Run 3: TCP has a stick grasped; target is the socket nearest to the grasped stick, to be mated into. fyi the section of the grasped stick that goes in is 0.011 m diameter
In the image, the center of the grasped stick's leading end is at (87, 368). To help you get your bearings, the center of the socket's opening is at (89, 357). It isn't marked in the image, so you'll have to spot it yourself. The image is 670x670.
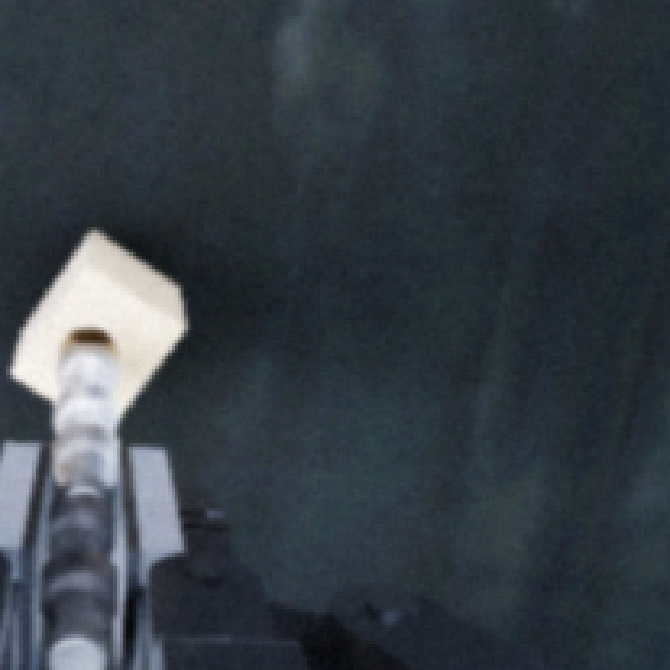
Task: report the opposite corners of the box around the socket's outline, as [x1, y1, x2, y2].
[57, 327, 120, 386]
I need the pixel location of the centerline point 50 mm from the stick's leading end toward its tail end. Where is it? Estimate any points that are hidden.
(81, 524)
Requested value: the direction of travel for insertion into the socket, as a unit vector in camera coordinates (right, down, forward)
[0.04, -0.38, 0.92]
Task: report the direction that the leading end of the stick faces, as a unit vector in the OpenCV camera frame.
[0.02, -0.48, 0.88]
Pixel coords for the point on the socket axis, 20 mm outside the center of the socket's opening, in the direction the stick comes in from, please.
(84, 397)
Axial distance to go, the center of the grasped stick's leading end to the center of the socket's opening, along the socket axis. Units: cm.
0.46 cm
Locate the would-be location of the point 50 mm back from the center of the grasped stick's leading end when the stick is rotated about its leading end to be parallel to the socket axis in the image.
(74, 492)
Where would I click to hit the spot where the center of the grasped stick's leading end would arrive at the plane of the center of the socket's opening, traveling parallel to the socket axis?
(88, 360)
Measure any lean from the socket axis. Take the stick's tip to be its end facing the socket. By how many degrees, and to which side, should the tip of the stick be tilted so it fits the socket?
2° to the right
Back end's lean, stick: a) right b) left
a
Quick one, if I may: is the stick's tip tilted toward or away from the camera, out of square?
Toward
